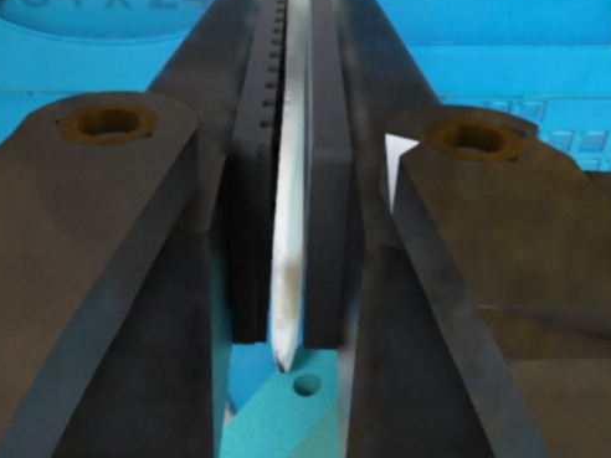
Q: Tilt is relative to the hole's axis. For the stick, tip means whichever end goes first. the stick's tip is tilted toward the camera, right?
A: no
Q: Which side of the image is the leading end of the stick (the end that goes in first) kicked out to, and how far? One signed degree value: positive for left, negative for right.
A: 9°
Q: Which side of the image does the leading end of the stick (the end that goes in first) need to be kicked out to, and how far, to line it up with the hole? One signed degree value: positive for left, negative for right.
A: -9°
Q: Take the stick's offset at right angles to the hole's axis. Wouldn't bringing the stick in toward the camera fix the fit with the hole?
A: Yes
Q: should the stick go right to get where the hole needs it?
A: yes
